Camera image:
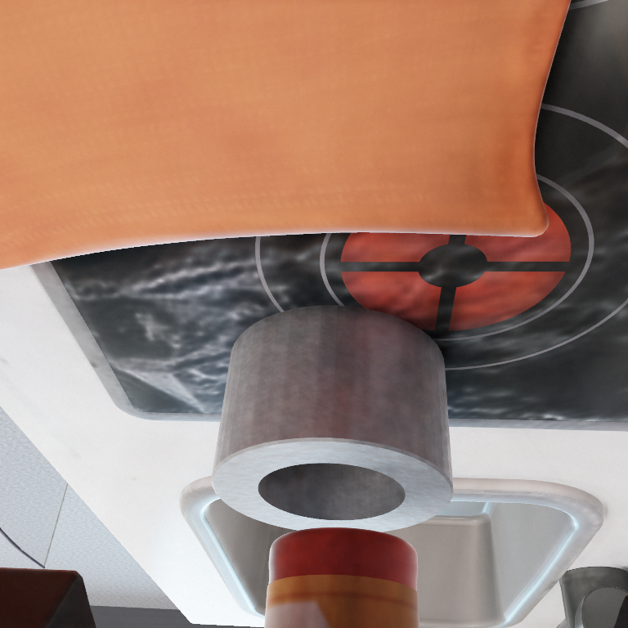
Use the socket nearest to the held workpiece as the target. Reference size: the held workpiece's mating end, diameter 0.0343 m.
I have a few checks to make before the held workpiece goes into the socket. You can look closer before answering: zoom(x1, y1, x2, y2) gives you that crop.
zoom(170, 348, 450, 628)
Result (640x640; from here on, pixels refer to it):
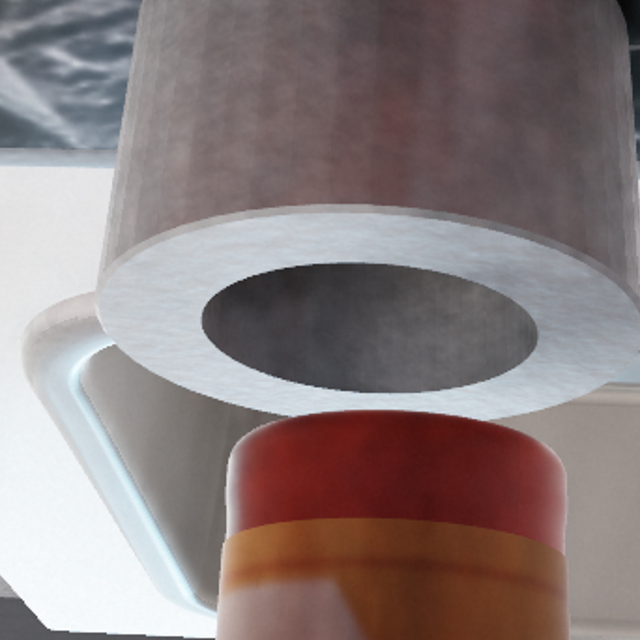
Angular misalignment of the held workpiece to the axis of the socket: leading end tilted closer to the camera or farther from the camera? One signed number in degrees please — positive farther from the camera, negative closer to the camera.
-3
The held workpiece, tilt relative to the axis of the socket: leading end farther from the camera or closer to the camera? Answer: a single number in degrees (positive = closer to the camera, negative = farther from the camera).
3
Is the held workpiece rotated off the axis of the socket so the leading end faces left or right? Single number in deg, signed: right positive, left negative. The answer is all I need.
0
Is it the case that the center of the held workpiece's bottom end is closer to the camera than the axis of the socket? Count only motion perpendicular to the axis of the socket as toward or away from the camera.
Yes
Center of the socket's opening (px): [368, 333]
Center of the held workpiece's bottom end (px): [397, 449]
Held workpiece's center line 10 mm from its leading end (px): [394, 553]
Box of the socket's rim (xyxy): [202, 262, 538, 393]
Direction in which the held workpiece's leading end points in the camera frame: [0.05, -0.83, 0.56]
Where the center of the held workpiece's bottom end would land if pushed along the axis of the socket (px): [401, 322]
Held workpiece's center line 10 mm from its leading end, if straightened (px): [394, 551]
